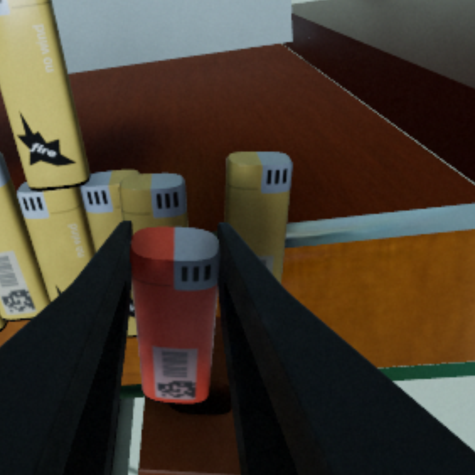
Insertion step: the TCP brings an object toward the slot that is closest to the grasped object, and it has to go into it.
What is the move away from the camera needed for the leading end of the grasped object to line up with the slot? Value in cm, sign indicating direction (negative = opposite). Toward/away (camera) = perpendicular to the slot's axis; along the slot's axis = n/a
0.3
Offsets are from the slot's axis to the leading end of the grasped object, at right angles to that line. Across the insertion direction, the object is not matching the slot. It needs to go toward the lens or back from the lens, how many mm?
Back from the lens, 3 mm.
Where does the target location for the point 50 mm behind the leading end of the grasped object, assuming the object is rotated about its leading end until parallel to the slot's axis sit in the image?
(171, 282)
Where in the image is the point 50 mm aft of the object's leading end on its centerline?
(175, 308)
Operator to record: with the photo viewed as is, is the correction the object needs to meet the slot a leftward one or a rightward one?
Rightward
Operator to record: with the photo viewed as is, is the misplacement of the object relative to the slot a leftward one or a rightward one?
Leftward
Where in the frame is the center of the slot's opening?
(200, 396)
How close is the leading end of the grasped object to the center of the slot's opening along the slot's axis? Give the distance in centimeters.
1.0 cm
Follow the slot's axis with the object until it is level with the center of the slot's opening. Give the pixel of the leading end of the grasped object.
(176, 404)
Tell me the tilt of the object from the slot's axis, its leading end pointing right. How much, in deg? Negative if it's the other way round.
-1
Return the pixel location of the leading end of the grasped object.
(175, 386)
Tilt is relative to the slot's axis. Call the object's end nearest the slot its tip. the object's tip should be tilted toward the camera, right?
yes
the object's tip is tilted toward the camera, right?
no
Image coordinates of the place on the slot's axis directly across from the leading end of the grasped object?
(200, 378)
